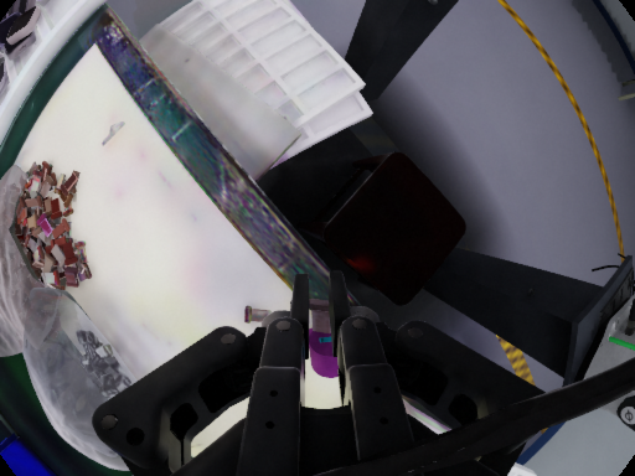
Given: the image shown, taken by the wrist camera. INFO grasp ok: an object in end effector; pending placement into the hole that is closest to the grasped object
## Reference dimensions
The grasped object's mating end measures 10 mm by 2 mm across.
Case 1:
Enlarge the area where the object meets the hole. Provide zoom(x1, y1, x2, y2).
zoom(240, 280, 370, 410)
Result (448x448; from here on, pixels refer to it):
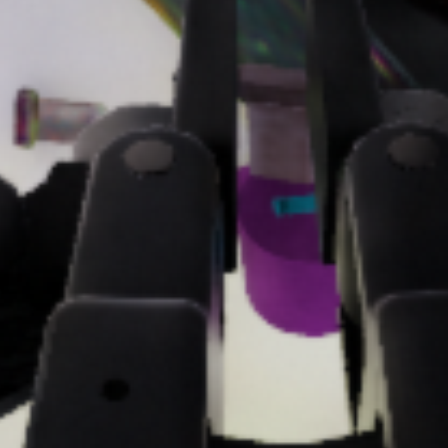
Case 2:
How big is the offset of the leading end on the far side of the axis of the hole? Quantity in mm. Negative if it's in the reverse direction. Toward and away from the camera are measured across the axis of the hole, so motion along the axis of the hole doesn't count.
-0.7
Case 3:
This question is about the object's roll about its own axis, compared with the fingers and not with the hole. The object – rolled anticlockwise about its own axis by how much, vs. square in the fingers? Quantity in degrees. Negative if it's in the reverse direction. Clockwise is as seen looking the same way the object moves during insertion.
-19
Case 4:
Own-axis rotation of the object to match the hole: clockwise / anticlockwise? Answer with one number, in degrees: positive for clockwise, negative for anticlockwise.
-24
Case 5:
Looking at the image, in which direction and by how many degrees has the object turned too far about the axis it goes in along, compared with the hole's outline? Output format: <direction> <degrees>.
clockwise 24
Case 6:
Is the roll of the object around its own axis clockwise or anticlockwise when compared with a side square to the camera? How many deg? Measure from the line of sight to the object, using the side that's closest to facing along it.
Clockwise, 18 degrees
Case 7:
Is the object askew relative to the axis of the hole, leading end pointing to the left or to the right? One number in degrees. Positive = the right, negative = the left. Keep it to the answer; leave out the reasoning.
-1
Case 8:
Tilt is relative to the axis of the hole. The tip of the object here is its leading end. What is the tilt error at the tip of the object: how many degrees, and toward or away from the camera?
11° toward the camera
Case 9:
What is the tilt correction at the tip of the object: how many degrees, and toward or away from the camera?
11° away from the camera
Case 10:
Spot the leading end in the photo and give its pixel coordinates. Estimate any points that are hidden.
(281, 177)
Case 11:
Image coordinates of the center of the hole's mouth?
(312, 202)
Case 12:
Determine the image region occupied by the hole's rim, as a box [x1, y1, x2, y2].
[277, 191, 348, 214]
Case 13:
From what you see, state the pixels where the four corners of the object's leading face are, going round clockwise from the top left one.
(252, 168), (313, 178), (310, 186), (248, 176)
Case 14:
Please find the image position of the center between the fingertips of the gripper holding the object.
(271, 28)
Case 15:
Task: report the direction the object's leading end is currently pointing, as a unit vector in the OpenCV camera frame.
[0.03, 0.95, 0.30]
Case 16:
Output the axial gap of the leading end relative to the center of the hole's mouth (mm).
7.7 mm
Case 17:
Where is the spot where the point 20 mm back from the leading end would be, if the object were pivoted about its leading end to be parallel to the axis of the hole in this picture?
(276, 88)
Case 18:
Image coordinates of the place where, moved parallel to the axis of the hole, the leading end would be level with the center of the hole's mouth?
(282, 207)
